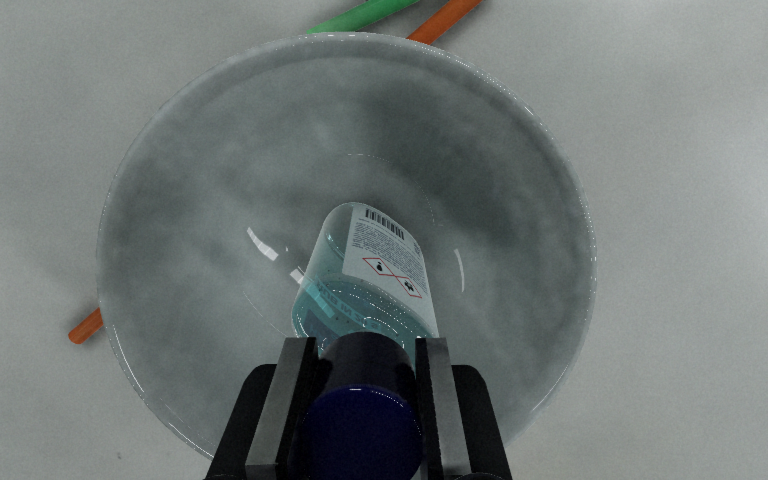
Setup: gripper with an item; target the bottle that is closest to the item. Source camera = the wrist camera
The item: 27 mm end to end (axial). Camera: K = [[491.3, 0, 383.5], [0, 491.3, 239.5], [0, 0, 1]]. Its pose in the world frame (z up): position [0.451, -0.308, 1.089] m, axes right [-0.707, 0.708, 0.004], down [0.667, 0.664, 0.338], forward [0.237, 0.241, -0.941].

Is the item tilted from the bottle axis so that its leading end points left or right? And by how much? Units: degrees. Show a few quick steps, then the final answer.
Leading end at (364,377)
20 mm back along its center line: (360,426)
If it were straight, that would be at (361,438)
The difference has a component of 0.6 px left
At about 5.03 px/mm, that's 0.6 / 5.03 = 0.1 mm
Its back end leans asin(0.1 / 20) = 0° that way
=> 0 degrees

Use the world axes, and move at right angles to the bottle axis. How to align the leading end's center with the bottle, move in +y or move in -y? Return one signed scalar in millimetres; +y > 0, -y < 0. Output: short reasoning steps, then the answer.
Move right ≈ 0.6 mm, along [-0.67, 0.75, 0.00]
Move away from the camera ≈ 7.4 mm, along [0.75, 0.67, 0.00]
y: 0.6 × 0.75 + 7.4 × 0.67 = 5.4 mm
=> 5.4

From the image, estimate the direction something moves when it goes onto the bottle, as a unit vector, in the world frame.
[0.00, 0.00, -1.00]

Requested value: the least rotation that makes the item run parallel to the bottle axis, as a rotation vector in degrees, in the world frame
[-5, 5, 0]

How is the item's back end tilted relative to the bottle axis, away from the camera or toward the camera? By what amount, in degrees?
Toward, 8 degrees

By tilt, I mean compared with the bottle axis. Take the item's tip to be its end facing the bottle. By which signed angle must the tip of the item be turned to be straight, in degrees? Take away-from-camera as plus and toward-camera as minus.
-8°

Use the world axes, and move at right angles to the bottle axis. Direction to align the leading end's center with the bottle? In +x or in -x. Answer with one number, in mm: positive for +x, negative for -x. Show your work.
Move right ≈ 0.6 mm, along [-0.67, 0.75, 0.00]
Move away from the camera ≈ 7.4 mm, along [0.75, 0.67, 0.00]
x: 0.6 × -0.67 + 7.4 × 0.75 = 5.1 mm
=> 5.1

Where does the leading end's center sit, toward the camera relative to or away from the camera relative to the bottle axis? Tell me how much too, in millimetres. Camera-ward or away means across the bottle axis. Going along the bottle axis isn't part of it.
Toward, 7.4 mm

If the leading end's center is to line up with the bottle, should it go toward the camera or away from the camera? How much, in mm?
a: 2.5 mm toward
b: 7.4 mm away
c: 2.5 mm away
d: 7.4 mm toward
b

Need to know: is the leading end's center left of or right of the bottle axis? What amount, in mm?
Left, 0.6 mm

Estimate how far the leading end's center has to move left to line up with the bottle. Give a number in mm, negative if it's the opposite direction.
-0.6

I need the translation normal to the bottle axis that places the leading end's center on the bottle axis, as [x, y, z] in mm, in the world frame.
[5.1, 5.3, 0.0]
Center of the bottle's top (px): (368,352)
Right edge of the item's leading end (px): (414,380)
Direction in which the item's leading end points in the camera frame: [0.00, -0.21, 0.98]
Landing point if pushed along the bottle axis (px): (367,329)
